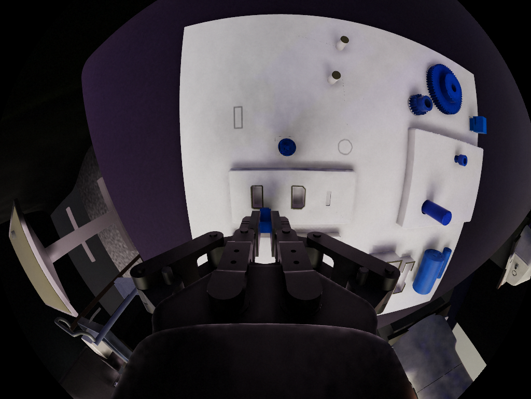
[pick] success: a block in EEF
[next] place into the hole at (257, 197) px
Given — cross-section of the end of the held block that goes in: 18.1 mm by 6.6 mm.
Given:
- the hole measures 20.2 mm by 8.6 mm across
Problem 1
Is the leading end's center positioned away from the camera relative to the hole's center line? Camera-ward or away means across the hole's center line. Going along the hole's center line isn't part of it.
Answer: Yes
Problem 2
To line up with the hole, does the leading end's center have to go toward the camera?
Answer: Yes
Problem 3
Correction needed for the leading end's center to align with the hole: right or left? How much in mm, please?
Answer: 11 mm left
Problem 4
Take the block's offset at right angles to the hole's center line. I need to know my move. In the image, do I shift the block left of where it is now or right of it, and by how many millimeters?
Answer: Left of it, 11 mm
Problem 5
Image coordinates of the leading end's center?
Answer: (265, 216)
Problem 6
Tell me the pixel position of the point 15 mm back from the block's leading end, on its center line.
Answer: (265, 222)
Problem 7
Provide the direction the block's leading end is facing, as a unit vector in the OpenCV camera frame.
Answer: [-0.01, -0.22, 0.97]
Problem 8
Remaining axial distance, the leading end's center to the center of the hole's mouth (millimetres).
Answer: Can't tell exactly from this far: roughly 0 to 11 mm. A closer look would help.
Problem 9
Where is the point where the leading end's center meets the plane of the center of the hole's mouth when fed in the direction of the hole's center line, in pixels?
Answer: (265, 215)
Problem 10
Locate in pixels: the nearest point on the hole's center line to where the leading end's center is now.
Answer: (256, 198)
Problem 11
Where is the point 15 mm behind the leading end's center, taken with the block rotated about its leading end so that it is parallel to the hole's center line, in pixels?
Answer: (264, 223)
